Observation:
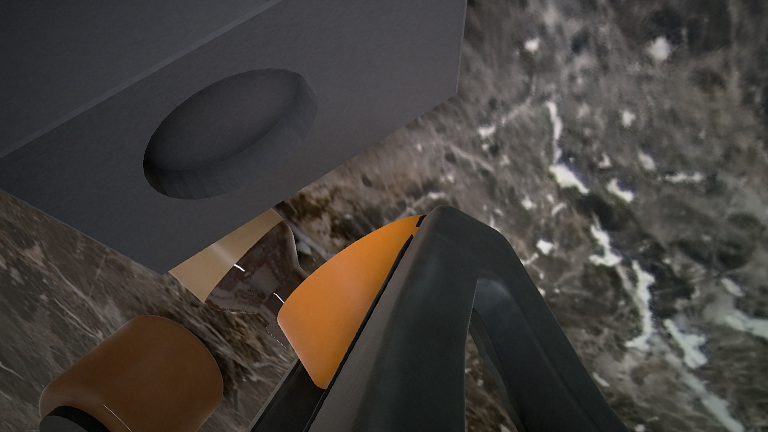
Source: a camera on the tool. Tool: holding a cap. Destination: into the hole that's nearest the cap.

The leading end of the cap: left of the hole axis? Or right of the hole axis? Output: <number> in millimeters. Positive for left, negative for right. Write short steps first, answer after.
Leading end at (357, 273), hole at (236, 139)
Gap along the axis ≈ 36.2 mm
Pushed straight in, it lands at (262, 127)
Its miss has a component of 27.9 px right
Scale that way ≈ 5.05 px/mm
Offset = 27.9 / 5.05 = 5.5 mm
=> -5.5
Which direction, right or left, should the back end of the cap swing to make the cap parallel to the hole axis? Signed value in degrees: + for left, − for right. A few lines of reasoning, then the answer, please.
Leading end at (357, 273)
10 mm back along its center line: (388, 318)
If it were straight, that would be at (388, 319)
The difference has a component of 1.0 px right
At about 5.73 px/mm, that's 1.0 / 5.73 = 0.2 mm
Its back end leans asin(0.2 / 10) = 1° that way, so its leading end points left
=> +1
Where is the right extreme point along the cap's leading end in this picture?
(432, 222)
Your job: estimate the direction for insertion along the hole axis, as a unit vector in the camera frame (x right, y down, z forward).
[-0.55, -0.78, 0.31]
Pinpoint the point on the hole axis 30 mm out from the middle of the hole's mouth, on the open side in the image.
(313, 261)
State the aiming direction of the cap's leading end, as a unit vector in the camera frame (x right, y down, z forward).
[-0.56, -0.77, 0.31]
